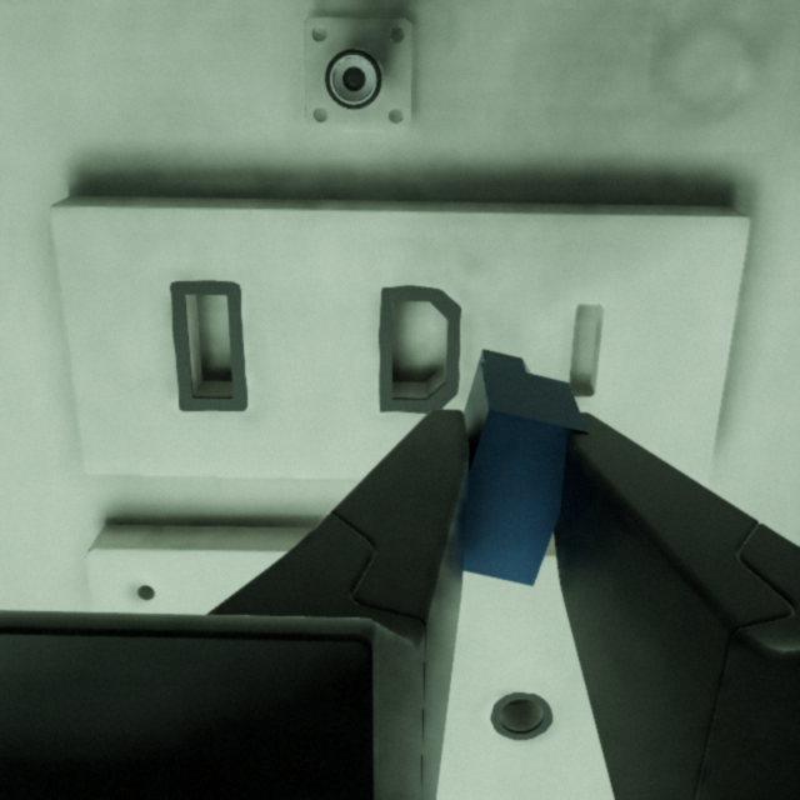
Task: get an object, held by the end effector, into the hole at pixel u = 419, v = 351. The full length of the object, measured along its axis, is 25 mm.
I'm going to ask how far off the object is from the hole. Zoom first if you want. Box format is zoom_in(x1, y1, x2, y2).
zoom_in(350, 260, 660, 570)
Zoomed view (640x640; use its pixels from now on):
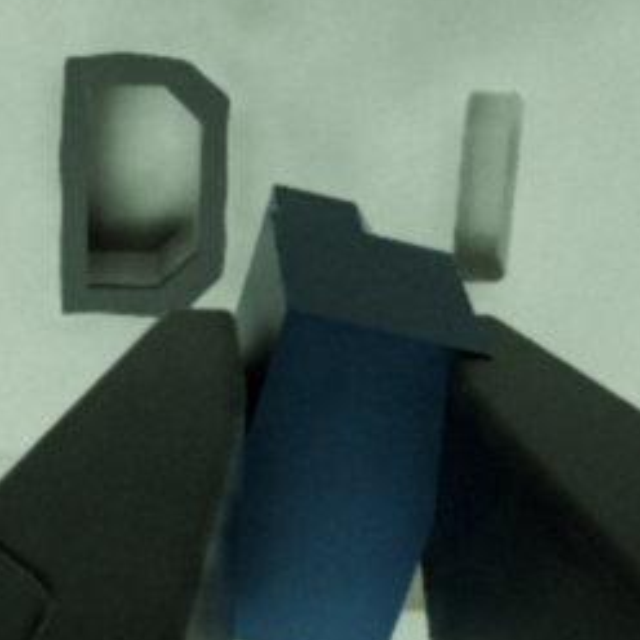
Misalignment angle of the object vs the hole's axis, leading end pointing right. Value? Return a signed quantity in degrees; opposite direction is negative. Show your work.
Leading end at (301, 315)
20 mm back along its center line: (326, 453)
If it were straight, that would be at (333, 449)
The difference has a component of 7.0 px left
At about 17.22 px/mm, that's 7.0 / 17.22 = 0.4 mm
Its rear end leans asin(0.4 / 20) = 1° that way, so its leading end points right
So: 1
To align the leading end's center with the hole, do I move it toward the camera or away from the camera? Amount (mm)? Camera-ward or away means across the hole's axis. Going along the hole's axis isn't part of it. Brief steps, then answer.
Leading end at (301, 315), hole at (143, 189)
Gap along the axis ≈ 31.7 mm
Pushed straight in, it lands at (266, 167)
Its miss has a component of 5.3 px toward the camera
Scale that way ≈ 11.21 px/mm
Offset = 5.3 / 11.21 = 0.5 mm
So: Away, 0.5 mm
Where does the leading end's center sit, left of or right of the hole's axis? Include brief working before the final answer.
Leading end at (301, 315), hole at (143, 189)
Gap along the axis ≈ 31.7 mm
Pushed straight in, it lands at (266, 167)
Its miss has a component of 124.7 px right
Scale that way ≈ 11.87 px/mm
Offset = 124.7 / 11.87 = 10.5 mm
So: Right
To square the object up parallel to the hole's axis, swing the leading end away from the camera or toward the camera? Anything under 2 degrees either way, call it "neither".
neither
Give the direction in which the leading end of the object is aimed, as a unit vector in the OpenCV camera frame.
[0.03, -0.39, 0.92]
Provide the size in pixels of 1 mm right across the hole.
11.8
